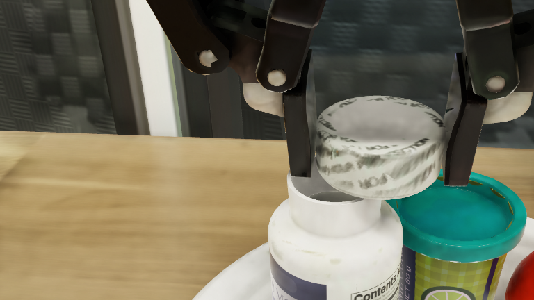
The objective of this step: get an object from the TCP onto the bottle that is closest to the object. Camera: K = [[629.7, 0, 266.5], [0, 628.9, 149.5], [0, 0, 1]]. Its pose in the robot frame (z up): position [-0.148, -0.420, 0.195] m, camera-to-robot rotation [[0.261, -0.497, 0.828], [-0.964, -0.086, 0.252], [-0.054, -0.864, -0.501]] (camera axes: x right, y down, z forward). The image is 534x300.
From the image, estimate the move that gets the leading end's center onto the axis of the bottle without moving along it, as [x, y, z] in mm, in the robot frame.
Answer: [-3.5, 13.0, 0.0]
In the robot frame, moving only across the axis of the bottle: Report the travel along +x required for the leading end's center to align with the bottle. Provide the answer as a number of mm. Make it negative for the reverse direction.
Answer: -3.5
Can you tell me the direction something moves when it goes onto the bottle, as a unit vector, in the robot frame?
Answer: [0.00, 0.00, -1.00]
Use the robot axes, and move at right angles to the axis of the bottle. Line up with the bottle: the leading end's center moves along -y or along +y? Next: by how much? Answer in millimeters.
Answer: +y, 13.0 mm
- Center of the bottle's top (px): (334, 176)
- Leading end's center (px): (376, 167)
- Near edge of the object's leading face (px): (378, 202)
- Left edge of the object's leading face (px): (316, 165)
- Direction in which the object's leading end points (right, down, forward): [0.04, 0.86, 0.50]
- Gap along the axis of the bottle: 2.6 mm
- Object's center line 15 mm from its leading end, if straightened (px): (378, 126)
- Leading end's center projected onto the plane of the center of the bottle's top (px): (376, 174)
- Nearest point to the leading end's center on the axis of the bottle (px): (334, 169)
